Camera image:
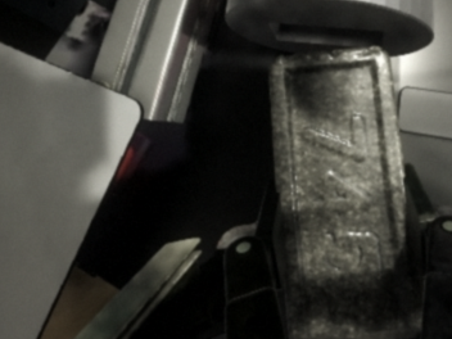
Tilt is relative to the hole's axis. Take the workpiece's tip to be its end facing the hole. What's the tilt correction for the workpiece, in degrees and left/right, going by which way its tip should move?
11° right

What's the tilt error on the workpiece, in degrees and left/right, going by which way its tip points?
11° left
